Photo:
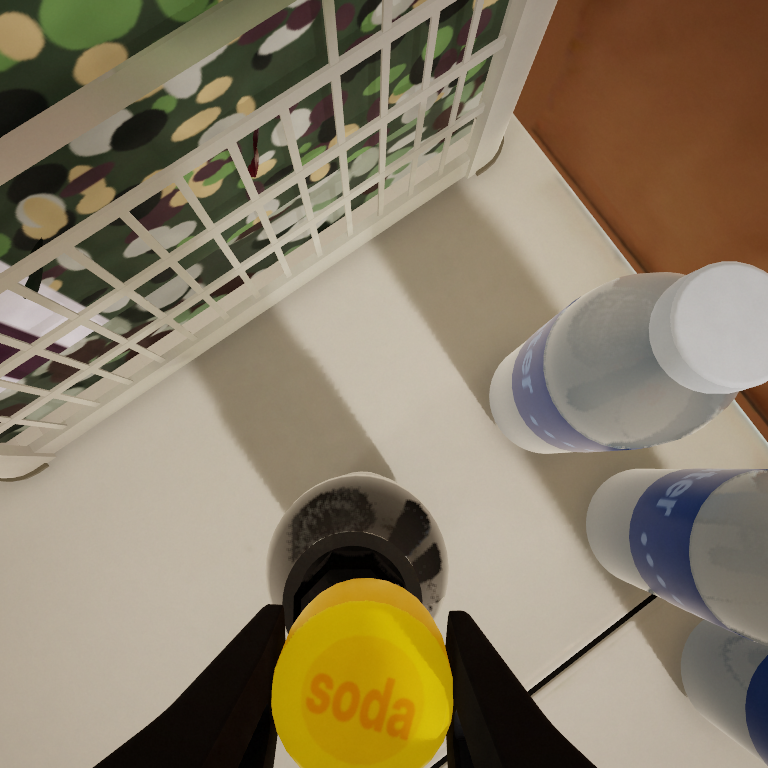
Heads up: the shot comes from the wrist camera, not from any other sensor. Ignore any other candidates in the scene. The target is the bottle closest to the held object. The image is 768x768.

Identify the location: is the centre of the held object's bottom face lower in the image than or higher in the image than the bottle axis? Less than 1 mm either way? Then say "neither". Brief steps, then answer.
Leading end at (365, 657), bottle at (350, 620)
Gap along the axis ≈ 7.1 mm
Pushed straight on, it lands at (365, 645)
Its miss has a component of 25.7 px toward the bottom of the picture
Scale that way ≈ 5.49 px/mm
Offset = 25.7 / 5.49 = 4.7 mm
Final answer: Lower

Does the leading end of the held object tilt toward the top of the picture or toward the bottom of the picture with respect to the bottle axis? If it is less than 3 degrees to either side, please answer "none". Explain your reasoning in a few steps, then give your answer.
Leading end at (365, 657)
10 mm back along its center line: (363, 677)
If it were straight, that would be at (364, 676)
The difference has a component of 1.0 px toward the bottom of the picture
At about 6.48 px/mm, that's 1.0 / 6.48 = 0.2 mm
Its rear end leans asin(0.2 / 10) = 1° that way, so its leading end points toward the top of the picture
Final answer: none

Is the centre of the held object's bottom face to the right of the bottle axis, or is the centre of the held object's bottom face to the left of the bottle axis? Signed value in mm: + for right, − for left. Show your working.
Leading end at (365, 657), bottle at (350, 620)
Gap along the axis ≈ 7.1 mm
Pushed straight on, it lands at (365, 645)
Its miss has a component of 15.8 px right
Scale that way ≈ 5.27 px/mm
Offset = 15.8 / 5.27 = 3.0 mm
Final answer: 3.0

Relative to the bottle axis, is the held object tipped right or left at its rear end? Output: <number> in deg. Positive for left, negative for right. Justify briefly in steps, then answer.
Leading end at (365, 657)
10 mm back along its center line: (363, 677)
If it were straight, that would be at (364, 676)
The difference has a component of 0.8 px left
At about 6.16 px/mm, that's 0.8 / 6.16 = 0.1 mm
Its rear end leans asin(0.1 / 10) = 1° that way, so its leading end points right
Final answer: 1
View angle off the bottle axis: 13 degrees
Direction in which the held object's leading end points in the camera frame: [-0.01, 0.11, 0.99]
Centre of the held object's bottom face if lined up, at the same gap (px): (348, 630)
